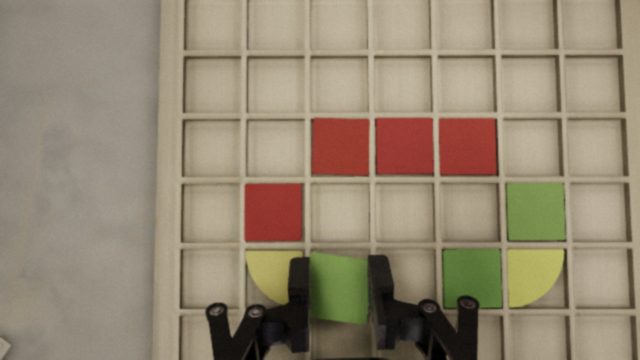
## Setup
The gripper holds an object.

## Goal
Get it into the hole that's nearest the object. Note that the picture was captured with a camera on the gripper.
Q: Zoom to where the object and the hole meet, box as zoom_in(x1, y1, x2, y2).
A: zoom_in(270, 220, 410, 360)
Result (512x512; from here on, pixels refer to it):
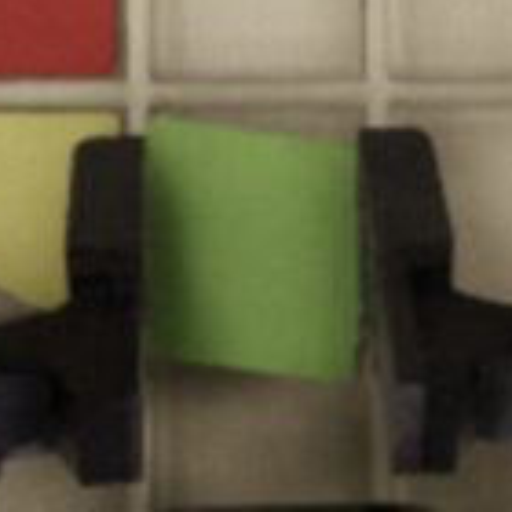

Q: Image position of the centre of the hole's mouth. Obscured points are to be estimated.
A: (259, 215)

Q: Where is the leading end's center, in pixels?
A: (249, 244)

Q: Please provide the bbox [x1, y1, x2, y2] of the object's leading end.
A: [120, 115, 377, 375]

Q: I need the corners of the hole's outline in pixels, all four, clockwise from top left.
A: (149, 104), (367, 104), (370, 326), (149, 327)

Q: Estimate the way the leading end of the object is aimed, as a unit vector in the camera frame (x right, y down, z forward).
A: [0.01, 0.04, 1.00]

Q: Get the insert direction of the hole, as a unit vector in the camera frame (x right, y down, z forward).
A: [0.00, 0.06, 1.00]

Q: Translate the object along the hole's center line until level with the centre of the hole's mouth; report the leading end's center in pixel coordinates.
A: (244, 222)

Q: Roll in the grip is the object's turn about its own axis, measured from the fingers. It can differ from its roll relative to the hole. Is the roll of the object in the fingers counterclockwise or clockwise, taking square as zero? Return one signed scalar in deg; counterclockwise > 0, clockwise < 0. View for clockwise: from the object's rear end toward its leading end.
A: -9

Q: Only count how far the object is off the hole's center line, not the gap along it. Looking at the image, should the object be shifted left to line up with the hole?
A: No

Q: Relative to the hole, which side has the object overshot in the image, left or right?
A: Left

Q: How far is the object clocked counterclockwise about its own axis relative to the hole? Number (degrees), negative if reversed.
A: -8

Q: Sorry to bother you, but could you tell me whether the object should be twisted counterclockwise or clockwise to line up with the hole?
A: Counterclockwise

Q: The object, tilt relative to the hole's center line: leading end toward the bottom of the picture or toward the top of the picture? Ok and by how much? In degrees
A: 1 degree up

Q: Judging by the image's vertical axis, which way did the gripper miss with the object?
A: Down

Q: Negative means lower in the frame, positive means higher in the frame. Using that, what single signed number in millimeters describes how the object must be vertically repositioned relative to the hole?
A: +0.9 mm
